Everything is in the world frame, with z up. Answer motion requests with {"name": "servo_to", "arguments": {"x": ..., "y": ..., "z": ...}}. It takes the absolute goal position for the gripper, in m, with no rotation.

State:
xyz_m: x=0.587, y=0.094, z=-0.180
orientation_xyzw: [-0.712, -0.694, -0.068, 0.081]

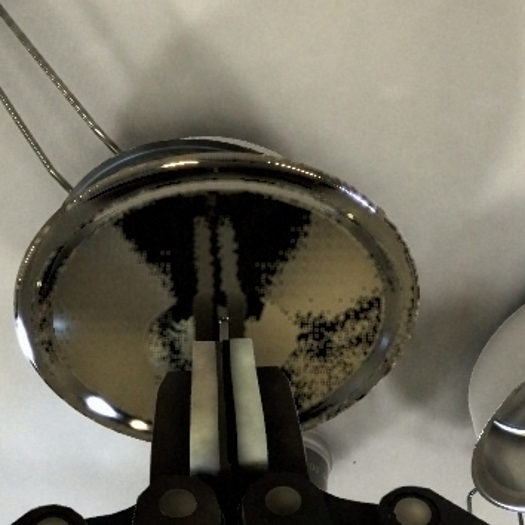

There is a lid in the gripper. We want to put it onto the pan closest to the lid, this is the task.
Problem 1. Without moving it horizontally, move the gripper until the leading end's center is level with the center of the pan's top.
{"name": "servo_to", "arguments": {"x": 0.587, "y": 0.094, "z": -0.202}}
